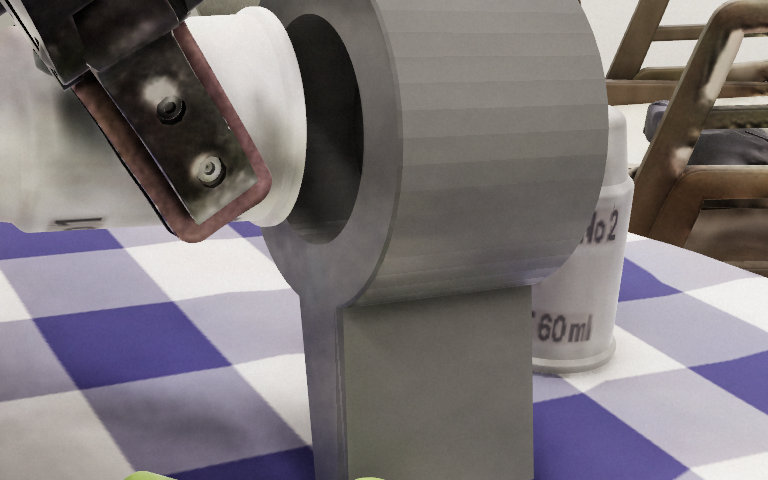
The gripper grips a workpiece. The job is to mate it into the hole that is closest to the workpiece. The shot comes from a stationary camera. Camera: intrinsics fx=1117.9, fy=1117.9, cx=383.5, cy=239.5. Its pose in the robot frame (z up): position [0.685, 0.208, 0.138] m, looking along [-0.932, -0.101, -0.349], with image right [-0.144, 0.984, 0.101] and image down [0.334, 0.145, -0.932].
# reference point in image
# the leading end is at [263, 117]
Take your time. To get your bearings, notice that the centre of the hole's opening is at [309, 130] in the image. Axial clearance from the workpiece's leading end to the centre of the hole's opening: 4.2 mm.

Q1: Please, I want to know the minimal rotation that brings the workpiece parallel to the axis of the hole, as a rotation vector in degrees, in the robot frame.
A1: [-1, -1, 1]

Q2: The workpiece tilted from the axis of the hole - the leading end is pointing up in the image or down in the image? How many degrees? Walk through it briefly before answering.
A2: Leading end at [263, 117]
50 mm back along its center line: [17, 130]
If it were straight, that would be at [18, 126]
The difference has a component of 4.3 px down in the image
At about 5.31 px/mm, that's 4.3 / 5.31 = 0.8 mm
Its tail end leans asin(0.8 / 50) = 1° that way, so its leading end points up in the image
Answer: up, 1°

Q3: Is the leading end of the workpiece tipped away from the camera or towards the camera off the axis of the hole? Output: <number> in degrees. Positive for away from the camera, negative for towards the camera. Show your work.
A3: If it were straight, the workpiece would be seen about 67° from end-on
It's seen about 69° from end-on
Its tail end leans 69 - 67 = 2° away from the camera, so its leading end points towards the camera
Answer: -2

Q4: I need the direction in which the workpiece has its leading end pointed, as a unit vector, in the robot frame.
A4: [-0.59, 0.81, 0.02]

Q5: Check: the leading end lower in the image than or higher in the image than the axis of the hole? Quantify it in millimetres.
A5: higher, 3.0 mm

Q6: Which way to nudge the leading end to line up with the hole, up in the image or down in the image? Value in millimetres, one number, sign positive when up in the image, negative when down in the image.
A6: -3.0

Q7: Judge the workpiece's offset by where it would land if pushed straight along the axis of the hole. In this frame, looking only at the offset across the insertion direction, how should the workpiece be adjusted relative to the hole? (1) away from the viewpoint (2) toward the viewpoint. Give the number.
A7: 2

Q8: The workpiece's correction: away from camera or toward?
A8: Toward the camera.

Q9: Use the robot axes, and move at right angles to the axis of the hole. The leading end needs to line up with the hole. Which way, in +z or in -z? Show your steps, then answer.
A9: Move down in the image ≈ 3.0 mm, along [0.23, 0.17, -0.96]
Move away from the camera ≈ -13.7 mm, along [-0.77, -0.58, -0.28]
z: 3.0 × -0.96 + -13.7 × -0.28 = 1.0 mm
Answer: +z
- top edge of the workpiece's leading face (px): [256, 7]
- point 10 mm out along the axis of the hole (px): [263, 132]
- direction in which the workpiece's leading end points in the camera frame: [0.88, -0.10, 0.46]
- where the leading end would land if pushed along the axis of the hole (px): [281, 117]
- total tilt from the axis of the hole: 2°
